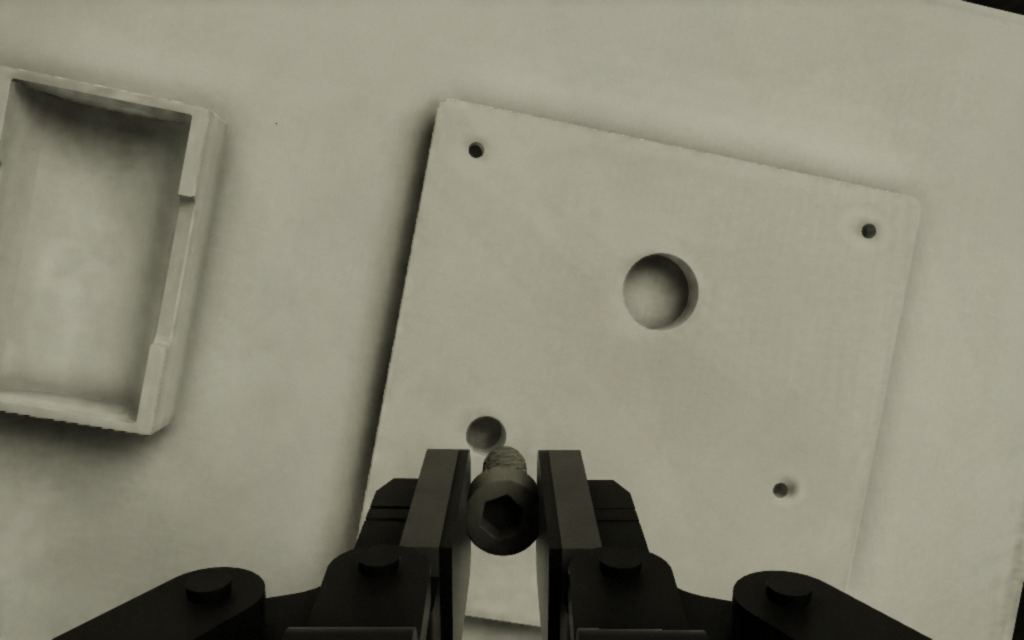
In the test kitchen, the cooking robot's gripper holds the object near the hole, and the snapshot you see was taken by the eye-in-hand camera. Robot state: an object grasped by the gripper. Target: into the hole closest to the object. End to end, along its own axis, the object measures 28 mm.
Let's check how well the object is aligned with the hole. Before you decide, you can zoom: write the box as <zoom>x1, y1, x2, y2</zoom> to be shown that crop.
<zoom>430, 350, 600, 520</zoom>
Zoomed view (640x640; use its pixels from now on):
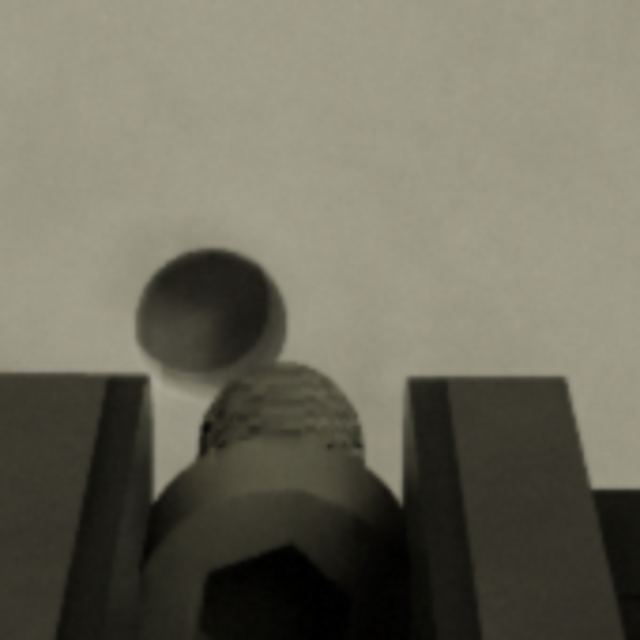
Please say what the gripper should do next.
Tilt the object's tail end 6.4 degrees to the right and 5.5 degrees toward the top of the picture, pivoting on its leading end. Shift the object 0.7 mm to the left. Then guide it straight in.
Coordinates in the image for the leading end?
(282,442)
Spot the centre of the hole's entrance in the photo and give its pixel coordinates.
(210,325)
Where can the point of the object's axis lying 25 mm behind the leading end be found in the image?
(276,611)
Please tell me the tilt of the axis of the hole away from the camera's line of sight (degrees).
10.1 degrees
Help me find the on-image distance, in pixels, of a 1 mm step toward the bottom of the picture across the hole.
17.3
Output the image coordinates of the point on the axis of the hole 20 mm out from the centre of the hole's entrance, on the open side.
(241,385)
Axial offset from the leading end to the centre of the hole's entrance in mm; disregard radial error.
Hard to tell from nearly end-on: roughly 19 to 41 mm. A look from the side would help.
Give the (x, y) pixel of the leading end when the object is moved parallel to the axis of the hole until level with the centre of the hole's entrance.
(221,331)
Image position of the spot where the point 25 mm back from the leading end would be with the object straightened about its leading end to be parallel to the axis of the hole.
(343,554)
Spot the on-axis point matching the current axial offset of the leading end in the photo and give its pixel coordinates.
(268,435)
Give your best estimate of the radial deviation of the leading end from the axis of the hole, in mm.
0.7 mm
